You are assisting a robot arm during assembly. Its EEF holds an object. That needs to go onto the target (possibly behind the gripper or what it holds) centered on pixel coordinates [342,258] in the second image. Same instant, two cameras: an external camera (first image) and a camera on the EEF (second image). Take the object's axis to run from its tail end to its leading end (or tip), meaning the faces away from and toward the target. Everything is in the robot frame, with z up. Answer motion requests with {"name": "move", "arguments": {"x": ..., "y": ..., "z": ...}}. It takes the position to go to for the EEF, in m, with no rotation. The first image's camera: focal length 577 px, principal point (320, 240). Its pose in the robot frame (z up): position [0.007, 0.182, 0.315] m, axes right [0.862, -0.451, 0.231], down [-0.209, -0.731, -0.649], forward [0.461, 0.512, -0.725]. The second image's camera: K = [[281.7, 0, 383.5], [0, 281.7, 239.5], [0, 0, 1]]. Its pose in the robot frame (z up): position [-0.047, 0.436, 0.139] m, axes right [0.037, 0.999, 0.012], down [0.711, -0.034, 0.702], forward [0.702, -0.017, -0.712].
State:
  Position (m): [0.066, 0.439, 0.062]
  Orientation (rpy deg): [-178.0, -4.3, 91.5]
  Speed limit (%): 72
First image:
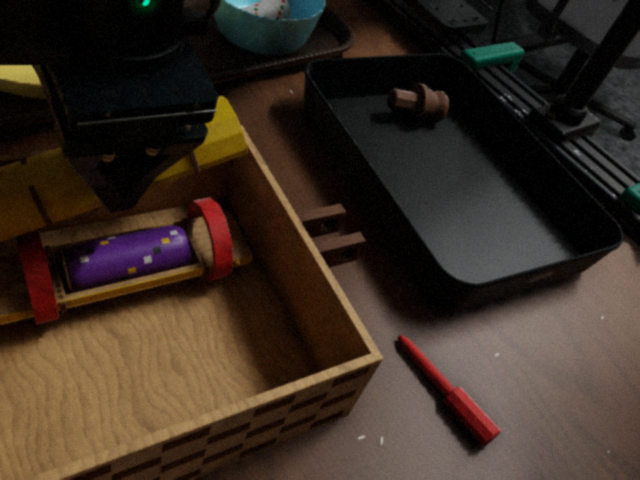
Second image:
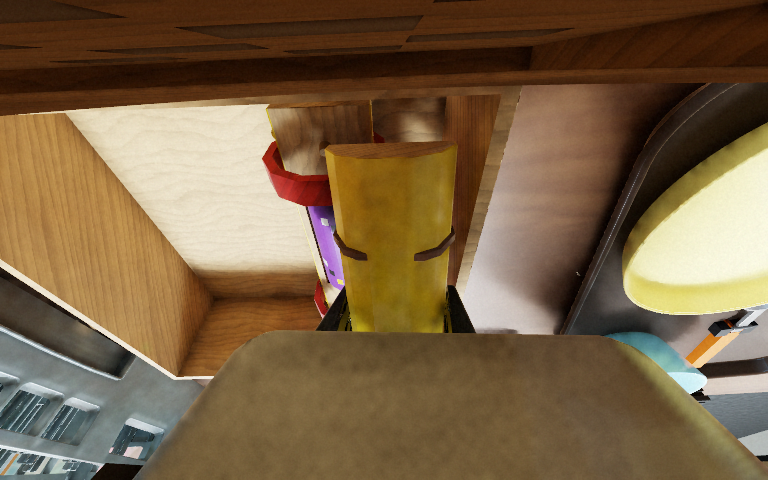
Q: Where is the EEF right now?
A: [0.066, 0.439, 0.062]
